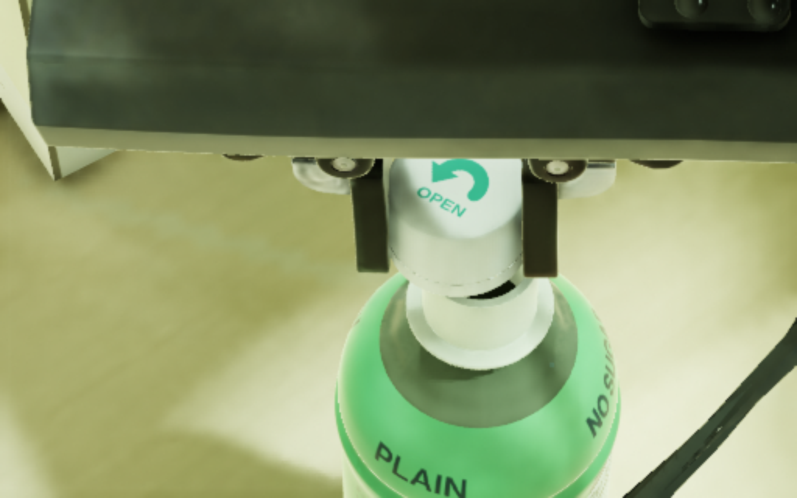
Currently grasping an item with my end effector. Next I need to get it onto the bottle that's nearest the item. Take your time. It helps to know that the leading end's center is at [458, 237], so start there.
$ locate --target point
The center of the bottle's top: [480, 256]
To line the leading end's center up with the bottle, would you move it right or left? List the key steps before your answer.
Leading end at [458, 237], bottle at [480, 256]
Gap along the axis ≈ 1.3 mm
Pushed straight on, it lands at [458, 240]
Its miss has a component of 22.1 px left
Scale that way ≈ 4.67 px/mm
Offset = 22.1 / 4.67 = 4.7 mm
=> Right

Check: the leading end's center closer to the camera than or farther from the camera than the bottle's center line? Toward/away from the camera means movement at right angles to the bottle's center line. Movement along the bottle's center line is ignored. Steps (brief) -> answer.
Leading end at [458, 237], bottle at [480, 256]
Gap along the axis ≈ 1.3 mm
Pushed straight on, it lands at [458, 240]
Its miss has a component of 15.4 px farther from the camera
Scale that way ≈ 4.02 px/mm
Offset = 15.4 / 4.02 = 3.8 mm
=> Farther

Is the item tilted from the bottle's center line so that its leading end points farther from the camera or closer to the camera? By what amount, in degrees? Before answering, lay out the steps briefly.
If it were straight, the item would be seen about 31° from end-on
It's seen about 34° from end-on
Its tail end leans 34 - 31 = 3° farther from the camera, so its leading end points closer to the camera
=> Closer, 3°

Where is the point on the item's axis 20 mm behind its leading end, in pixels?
[456, 183]

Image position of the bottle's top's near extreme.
[480, 308]

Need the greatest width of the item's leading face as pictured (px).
143 px

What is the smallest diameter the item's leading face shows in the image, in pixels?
117 px

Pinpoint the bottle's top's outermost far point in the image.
[480, 205]

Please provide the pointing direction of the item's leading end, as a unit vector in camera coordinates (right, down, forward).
[0.04, 0.56, 0.83]

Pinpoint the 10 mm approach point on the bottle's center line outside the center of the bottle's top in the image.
[480, 232]

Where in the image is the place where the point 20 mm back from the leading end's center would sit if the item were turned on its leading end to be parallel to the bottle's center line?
[458, 188]
